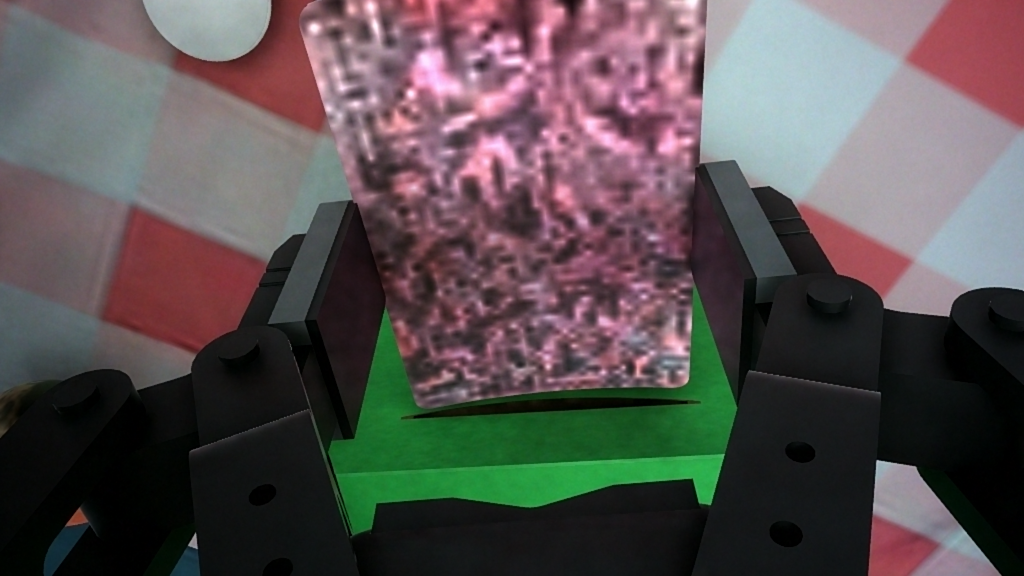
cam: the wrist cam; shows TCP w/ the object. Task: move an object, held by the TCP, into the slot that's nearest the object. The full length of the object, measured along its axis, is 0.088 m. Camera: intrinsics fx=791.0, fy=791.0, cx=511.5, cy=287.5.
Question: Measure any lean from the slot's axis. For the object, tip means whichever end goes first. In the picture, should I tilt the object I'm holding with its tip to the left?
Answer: Yes

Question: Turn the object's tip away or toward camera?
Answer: toward
